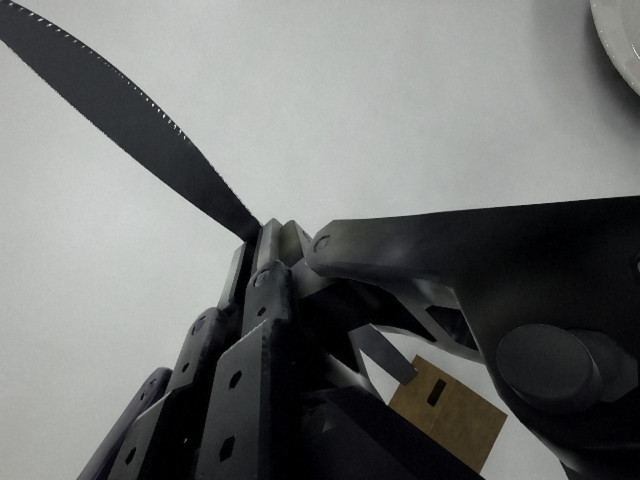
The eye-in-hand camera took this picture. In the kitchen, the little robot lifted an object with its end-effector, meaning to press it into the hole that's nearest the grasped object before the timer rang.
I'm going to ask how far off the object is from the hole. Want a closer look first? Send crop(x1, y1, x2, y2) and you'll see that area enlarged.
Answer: crop(320, 270, 470, 420)
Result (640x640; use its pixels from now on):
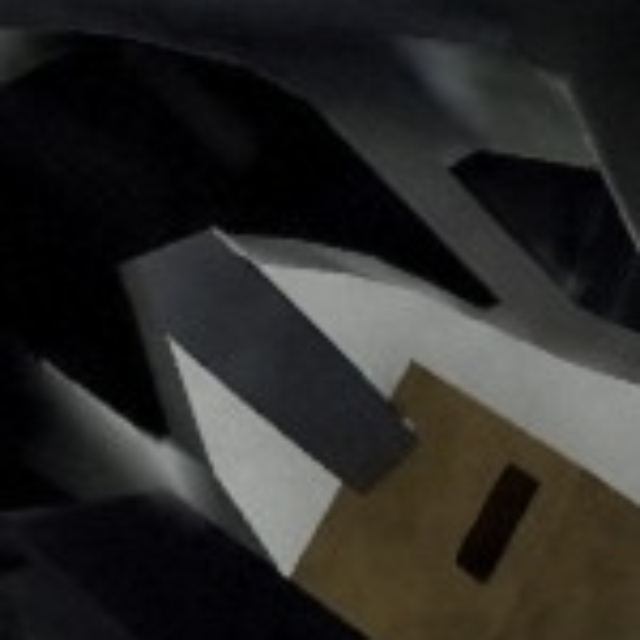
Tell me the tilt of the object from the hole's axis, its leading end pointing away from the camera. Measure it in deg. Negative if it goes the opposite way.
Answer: -2
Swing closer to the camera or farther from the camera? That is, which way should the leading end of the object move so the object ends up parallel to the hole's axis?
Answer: farther
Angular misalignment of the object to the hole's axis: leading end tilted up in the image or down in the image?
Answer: down
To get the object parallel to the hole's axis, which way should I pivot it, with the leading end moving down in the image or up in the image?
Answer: up
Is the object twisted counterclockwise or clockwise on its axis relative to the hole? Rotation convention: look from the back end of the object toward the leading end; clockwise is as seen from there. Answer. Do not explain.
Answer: clockwise
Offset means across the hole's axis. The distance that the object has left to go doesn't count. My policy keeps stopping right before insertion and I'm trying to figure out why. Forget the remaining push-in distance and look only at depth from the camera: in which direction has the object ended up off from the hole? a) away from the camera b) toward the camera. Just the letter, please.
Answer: a
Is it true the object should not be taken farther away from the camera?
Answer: Yes
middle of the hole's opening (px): [496, 522]
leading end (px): [386, 461]
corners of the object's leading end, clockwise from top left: [349, 480], [410, 423], [424, 441], [362, 499]
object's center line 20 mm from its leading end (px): [291, 373]
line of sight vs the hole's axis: 34°
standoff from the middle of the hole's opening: 12.0 mm
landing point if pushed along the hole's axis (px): [443, 496]
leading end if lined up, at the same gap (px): [439, 486]
